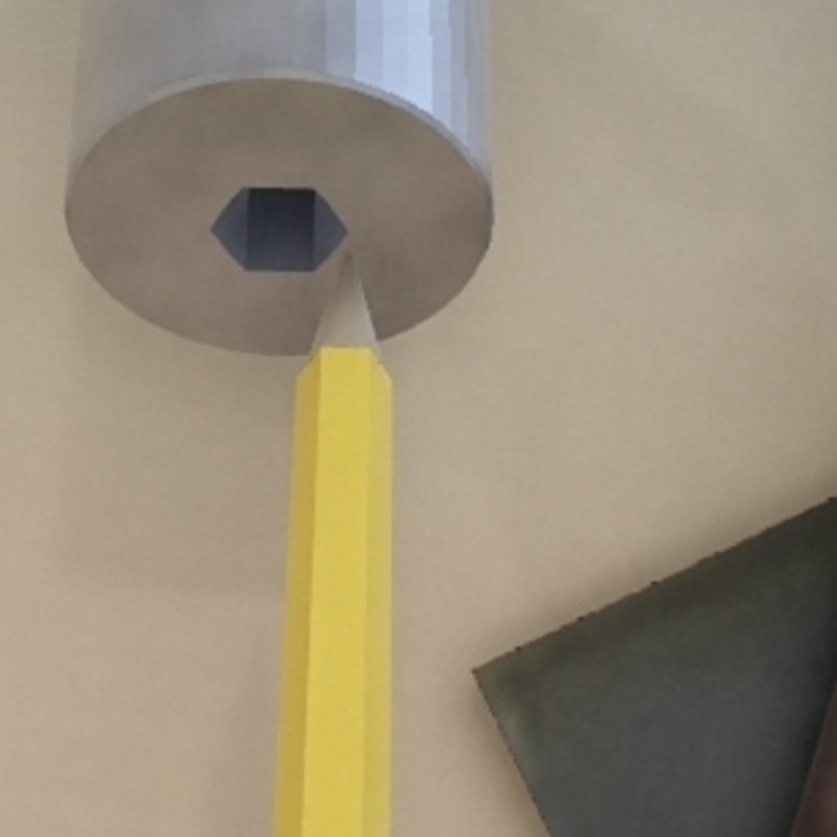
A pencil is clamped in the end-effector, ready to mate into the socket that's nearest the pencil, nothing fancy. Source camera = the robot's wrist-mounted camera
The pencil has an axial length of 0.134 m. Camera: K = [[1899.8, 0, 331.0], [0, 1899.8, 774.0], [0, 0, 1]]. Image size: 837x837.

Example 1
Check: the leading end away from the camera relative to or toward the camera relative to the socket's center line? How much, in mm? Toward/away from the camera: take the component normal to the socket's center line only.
0.3 mm toward

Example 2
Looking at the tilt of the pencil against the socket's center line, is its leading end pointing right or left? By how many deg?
1° right

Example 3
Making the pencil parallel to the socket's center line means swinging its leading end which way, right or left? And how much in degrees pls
1° left

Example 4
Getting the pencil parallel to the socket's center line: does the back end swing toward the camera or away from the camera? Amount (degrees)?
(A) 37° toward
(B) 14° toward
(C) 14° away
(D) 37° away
C

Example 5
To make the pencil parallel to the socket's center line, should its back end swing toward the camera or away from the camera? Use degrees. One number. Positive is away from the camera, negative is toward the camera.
+14
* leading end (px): (348,256)
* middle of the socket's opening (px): (279,230)
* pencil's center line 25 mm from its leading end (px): (342,455)
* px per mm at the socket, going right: 11.4
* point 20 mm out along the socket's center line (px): (273,424)
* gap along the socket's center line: 2.8 mm
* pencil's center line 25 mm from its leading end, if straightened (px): (344,505)
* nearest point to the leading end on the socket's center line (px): (278,257)
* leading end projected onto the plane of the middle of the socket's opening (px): (348,230)
